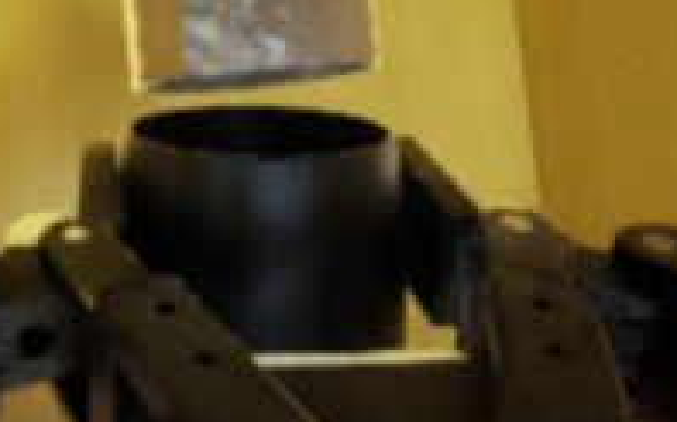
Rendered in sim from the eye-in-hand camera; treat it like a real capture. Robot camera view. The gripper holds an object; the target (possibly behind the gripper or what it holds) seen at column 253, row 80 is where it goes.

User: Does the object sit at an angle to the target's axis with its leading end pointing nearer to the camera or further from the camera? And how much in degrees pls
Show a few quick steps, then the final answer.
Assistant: If it were straight, the object would be seen about 88° from end-on
It's seen about 102° from end-on
Its back end leans 102 - 88 = 14° further from the camera, so its leading end points nearer to the camera
Answer: nearer, 14°
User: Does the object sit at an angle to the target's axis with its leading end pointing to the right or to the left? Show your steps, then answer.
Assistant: Leading end at (256, 126)
30 mm back along its center line: (254, 273)
If it were straight, that would be at (272, 283)
The difference has a component of 17.9 px to the left
At about 5.22 px/mm, that's 17.9 / 5.22 = 3.4 mm
Its back end leans asin(3.4 / 30) = 7° that way, so its leading end points to the right
Answer: right
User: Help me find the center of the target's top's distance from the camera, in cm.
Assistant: 16.7 cm
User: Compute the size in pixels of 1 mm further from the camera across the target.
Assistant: 0.4
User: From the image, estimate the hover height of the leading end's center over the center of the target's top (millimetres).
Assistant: 9.7 mm
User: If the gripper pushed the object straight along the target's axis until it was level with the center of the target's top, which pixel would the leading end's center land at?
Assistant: (251, 76)
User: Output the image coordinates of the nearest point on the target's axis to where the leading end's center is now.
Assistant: (258, 127)
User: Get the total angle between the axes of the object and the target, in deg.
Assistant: 15°
